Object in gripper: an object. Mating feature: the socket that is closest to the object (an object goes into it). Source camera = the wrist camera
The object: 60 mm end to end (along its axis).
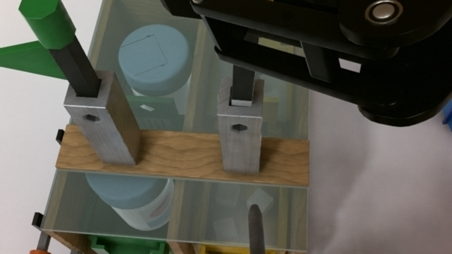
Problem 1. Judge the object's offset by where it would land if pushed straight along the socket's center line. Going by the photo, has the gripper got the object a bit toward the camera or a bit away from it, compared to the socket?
A bit toward the camera, 3.1 mm.

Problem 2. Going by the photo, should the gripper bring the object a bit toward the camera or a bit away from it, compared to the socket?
A bit away from the camera, 3.1 mm.

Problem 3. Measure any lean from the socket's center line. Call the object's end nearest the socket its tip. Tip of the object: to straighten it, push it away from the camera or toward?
Toward

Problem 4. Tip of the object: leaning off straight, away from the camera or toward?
Away

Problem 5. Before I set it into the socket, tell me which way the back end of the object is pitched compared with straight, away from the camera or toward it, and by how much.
Toward the camera by 18°

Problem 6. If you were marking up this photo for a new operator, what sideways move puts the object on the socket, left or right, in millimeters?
Left, 9.1 mm

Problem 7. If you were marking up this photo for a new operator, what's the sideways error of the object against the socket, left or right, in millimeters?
Right, 9.1 mm

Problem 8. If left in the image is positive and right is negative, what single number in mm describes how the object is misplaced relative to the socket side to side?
-9.1 mm

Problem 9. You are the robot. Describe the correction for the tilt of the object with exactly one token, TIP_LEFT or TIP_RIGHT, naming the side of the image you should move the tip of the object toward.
TIP_RIGHT

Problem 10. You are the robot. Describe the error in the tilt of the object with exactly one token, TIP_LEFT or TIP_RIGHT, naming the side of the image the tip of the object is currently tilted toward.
TIP_LEFT

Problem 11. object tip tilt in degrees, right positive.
-6
